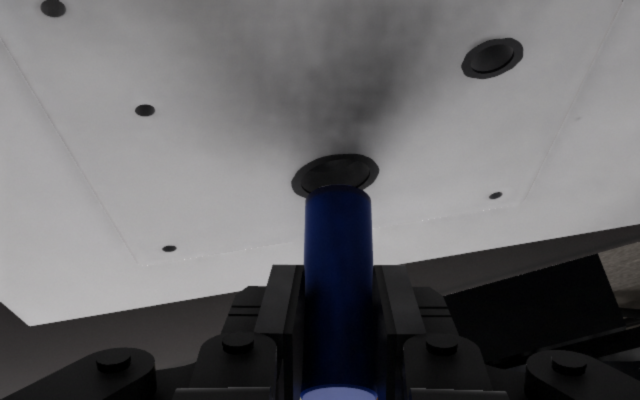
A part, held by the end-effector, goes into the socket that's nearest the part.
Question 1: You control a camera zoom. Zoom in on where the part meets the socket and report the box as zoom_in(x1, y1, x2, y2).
zoom_in(210, 50, 560, 400)
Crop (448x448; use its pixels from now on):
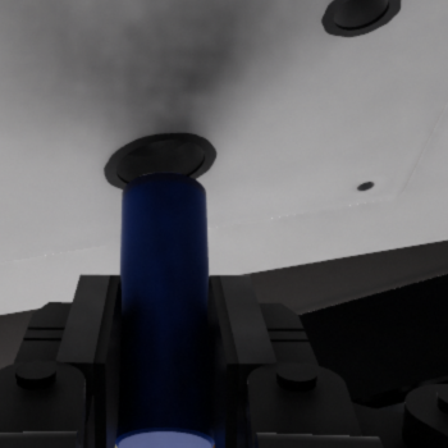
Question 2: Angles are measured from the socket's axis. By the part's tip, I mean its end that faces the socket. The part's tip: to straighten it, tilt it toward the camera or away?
Toward, by 5.5°.
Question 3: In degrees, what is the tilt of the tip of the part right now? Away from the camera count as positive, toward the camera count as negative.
+5.5°
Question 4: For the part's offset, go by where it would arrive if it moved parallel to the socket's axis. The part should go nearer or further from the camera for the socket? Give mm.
Nearer, 4.1 mm.
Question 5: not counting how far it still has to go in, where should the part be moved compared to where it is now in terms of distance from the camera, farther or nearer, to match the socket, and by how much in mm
nearer, 4.1 mm
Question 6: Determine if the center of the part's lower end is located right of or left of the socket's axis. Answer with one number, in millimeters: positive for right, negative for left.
-0.5
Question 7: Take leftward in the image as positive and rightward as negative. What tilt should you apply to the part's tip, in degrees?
9.9°
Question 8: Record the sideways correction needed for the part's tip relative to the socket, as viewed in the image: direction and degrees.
Left, 9.9°
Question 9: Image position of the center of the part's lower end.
(164, 193)
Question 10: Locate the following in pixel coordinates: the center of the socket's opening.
(160, 164)
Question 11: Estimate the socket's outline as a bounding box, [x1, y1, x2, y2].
[116, 139, 204, 187]
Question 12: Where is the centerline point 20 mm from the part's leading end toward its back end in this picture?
(164, 287)
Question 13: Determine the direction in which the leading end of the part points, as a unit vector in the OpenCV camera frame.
[0.01, -0.84, 0.54]
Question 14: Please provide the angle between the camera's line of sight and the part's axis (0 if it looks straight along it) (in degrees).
57.3
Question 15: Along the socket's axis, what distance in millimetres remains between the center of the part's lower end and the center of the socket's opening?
4.1 mm
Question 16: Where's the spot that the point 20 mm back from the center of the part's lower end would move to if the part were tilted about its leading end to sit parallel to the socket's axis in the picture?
(184, 289)
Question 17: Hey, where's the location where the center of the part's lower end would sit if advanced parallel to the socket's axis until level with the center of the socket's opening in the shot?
(160, 175)
